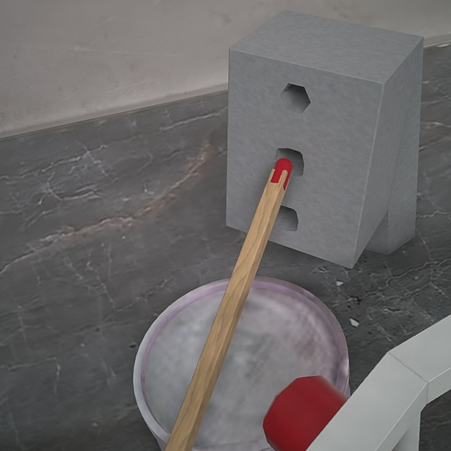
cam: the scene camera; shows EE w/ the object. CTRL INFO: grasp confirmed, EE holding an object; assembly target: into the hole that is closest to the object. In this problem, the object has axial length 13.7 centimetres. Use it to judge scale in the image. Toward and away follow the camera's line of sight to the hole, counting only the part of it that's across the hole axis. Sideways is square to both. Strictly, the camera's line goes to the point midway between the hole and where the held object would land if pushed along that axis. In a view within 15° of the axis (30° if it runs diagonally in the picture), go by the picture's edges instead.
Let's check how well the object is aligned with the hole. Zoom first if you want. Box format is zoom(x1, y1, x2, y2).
zoom(220, 130, 320, 230)
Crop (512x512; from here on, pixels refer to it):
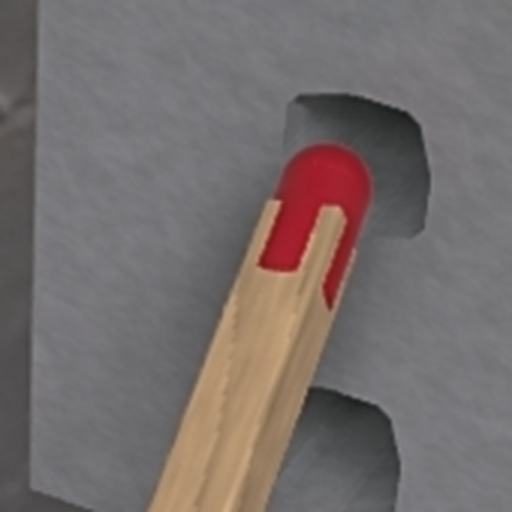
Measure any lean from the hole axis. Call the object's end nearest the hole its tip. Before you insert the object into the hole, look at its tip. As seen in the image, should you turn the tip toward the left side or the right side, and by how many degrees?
The right side, 18.2 degrees
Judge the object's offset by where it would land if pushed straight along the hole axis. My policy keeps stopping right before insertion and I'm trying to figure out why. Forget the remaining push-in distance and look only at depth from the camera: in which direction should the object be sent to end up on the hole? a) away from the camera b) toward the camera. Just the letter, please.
a
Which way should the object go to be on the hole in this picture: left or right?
right
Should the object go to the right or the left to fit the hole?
It should go to the right.
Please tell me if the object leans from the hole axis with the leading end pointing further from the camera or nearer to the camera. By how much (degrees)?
nearer, 16.0 deg
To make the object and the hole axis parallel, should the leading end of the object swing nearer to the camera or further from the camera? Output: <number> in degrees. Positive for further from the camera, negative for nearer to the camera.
16.0
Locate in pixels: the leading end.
(339, 152)
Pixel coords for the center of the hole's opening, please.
(355, 166)
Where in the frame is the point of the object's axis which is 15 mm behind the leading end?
(280, 309)
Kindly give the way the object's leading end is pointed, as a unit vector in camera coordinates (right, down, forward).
[0.33, -0.83, 0.45]
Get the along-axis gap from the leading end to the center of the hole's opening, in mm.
2 mm
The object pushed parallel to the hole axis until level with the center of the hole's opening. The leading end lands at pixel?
(347, 144)
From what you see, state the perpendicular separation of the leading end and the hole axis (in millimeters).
2 mm
